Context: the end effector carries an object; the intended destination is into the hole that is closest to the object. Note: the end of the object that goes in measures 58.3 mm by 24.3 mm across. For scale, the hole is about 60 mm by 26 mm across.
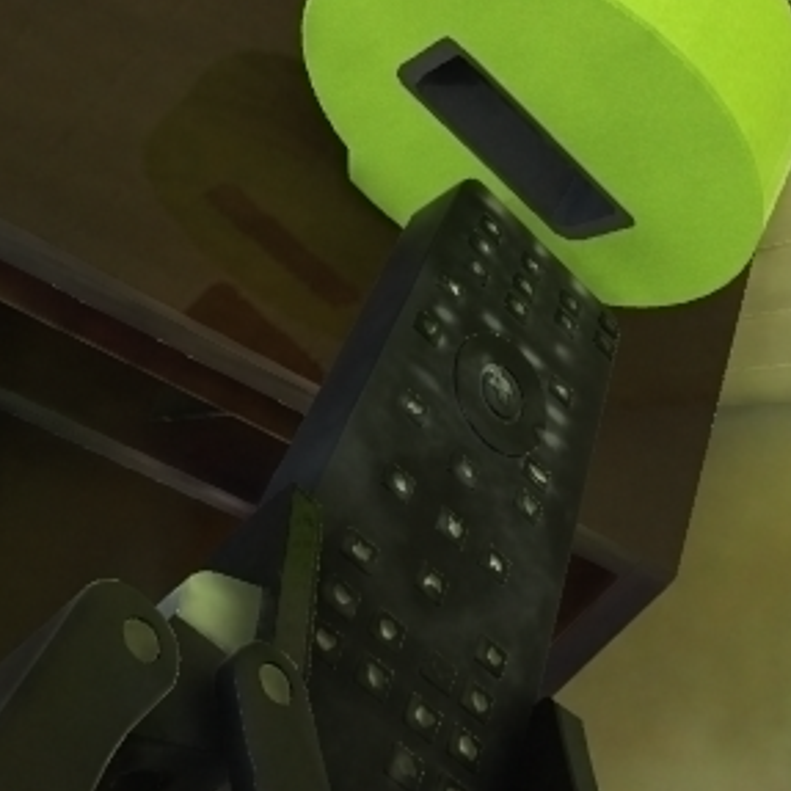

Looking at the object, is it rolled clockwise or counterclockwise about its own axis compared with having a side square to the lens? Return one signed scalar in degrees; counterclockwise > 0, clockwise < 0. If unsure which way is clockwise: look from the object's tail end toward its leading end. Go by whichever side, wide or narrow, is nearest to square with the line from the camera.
-31
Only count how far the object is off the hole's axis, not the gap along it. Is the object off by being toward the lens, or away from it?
Away from the lens, 6.0 mm.
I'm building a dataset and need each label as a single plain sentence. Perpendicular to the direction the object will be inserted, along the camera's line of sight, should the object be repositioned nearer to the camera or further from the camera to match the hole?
It should be repositioned nearer to the camera.
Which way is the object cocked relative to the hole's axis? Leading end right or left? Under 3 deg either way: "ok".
Left
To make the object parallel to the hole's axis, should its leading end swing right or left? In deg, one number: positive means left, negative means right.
-6
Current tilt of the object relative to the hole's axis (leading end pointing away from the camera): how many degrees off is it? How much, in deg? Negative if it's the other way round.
+20
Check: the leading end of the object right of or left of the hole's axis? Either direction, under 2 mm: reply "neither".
Right
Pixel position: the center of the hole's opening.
(513, 147)
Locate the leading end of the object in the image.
(518, 265)
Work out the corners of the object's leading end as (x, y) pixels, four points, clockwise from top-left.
(416, 213), (475, 172), (619, 317), (556, 348)
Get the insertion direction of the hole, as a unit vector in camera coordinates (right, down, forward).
[0.48, -0.71, 0.51]
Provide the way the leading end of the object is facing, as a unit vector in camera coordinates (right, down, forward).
[0.28, -0.57, 0.78]
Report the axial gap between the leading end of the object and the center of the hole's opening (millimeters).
25.9 mm
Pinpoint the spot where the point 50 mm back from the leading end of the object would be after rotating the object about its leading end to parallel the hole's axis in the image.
(420, 430)
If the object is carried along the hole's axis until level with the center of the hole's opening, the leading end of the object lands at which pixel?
(561, 192)
